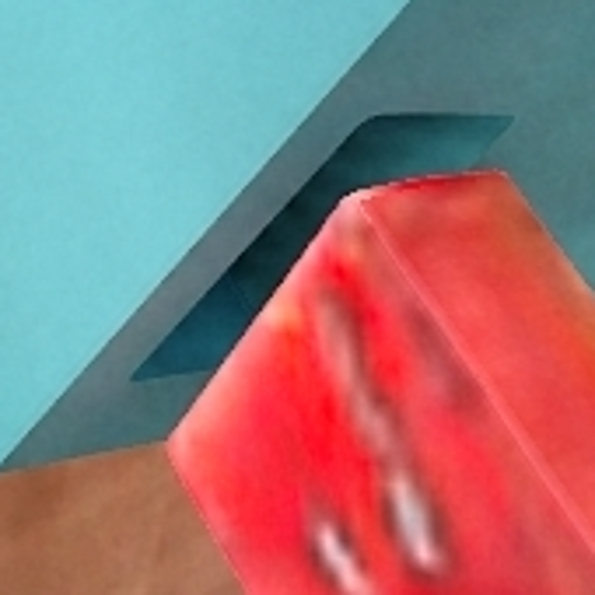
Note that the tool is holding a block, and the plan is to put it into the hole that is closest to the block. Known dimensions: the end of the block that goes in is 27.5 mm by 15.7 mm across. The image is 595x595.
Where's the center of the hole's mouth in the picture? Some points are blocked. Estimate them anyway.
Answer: (323, 248)
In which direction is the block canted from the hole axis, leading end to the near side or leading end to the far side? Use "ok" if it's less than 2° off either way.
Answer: Far side
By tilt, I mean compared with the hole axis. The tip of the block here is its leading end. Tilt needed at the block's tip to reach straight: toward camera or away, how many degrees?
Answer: Toward, 2.5°
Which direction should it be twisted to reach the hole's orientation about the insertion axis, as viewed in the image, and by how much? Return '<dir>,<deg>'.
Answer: clockwise,7.3
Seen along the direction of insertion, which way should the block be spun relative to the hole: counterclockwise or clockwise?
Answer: It should be spun clockwise.
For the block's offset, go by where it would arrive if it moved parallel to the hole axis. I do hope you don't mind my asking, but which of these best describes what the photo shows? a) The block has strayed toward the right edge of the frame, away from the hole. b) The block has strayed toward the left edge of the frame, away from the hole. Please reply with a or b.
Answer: b
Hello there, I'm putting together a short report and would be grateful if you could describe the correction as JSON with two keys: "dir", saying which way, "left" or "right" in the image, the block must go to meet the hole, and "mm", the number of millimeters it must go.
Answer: {"dir": "right", "mm": 1.8}
